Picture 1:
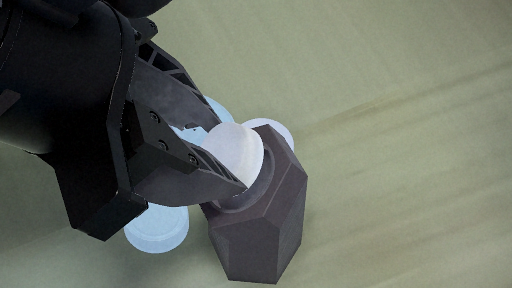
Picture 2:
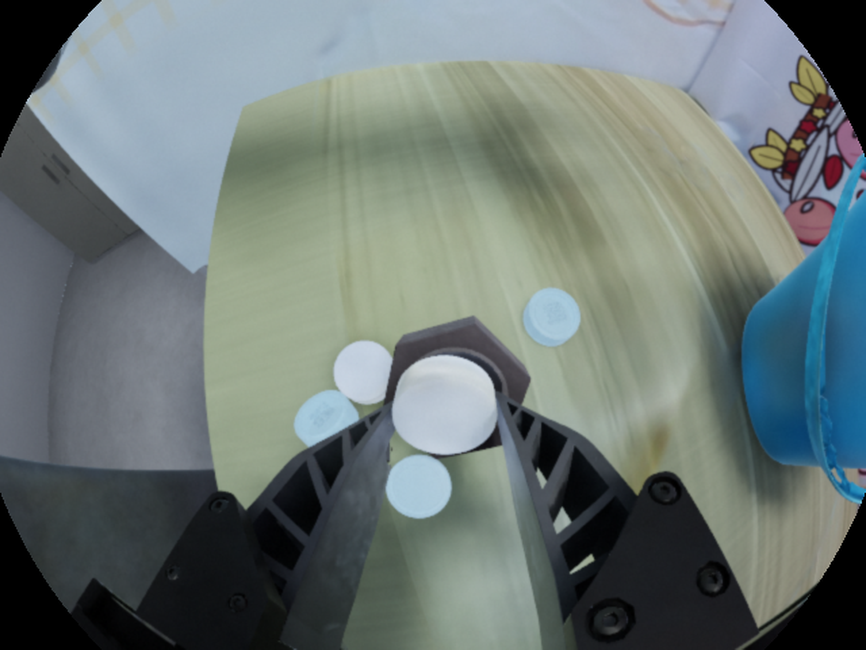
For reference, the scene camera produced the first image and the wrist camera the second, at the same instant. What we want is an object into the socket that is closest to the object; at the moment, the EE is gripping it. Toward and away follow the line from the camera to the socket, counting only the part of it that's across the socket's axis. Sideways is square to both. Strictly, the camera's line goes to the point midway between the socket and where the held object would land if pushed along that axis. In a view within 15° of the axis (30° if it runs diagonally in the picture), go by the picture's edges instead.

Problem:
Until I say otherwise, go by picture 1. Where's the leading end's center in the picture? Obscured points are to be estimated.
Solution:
(238, 162)
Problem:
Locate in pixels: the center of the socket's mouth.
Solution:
(239, 175)
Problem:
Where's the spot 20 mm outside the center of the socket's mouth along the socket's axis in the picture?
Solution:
(215, 156)
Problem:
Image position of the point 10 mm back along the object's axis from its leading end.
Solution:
(223, 156)
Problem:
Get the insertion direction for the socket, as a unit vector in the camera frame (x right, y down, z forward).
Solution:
[0.53, 0.44, 0.73]
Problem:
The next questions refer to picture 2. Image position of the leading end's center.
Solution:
(445, 396)
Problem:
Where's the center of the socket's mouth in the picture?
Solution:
(454, 399)
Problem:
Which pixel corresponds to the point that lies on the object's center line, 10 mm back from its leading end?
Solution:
(444, 416)
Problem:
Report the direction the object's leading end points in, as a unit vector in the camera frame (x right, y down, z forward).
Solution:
[0.06, -0.45, 0.89]
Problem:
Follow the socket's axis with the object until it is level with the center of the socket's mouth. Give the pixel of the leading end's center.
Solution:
(446, 390)
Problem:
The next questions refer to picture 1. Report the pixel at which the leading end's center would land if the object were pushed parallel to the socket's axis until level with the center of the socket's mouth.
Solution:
(244, 167)
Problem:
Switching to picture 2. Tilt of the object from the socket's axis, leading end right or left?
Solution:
left
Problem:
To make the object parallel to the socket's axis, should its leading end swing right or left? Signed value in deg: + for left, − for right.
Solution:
-3
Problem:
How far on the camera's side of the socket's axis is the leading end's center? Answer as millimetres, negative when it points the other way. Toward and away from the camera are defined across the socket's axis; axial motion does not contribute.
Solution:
3.2
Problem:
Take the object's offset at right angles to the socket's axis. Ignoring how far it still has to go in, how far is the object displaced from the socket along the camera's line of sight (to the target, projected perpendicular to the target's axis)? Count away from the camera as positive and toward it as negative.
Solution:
-3.2 mm
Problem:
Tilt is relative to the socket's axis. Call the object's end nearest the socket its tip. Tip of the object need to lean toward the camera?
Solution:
No
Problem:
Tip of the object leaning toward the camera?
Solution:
Yes
